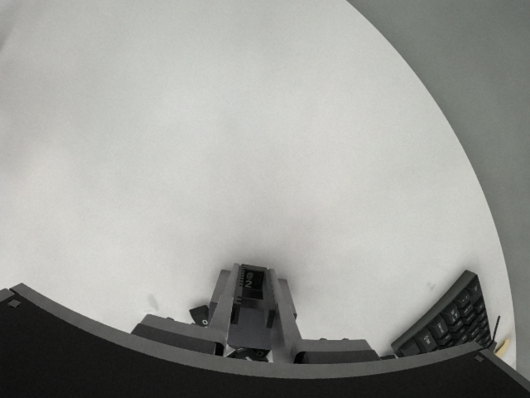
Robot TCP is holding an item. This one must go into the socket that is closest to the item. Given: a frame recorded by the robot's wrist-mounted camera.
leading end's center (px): [250, 290]
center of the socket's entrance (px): [255, 292]
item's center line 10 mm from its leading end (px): [252, 277]
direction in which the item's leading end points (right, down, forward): [-0.17, 0.99, 0.02]
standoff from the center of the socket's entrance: 1.2 mm
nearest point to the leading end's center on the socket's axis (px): [255, 291]
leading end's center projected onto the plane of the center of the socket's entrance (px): [249, 292]
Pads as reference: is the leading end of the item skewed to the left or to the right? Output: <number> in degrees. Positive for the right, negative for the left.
0
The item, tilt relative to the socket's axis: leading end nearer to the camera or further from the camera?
nearer
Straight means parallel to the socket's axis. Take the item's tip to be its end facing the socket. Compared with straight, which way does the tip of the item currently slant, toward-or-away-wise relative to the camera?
Toward the camera
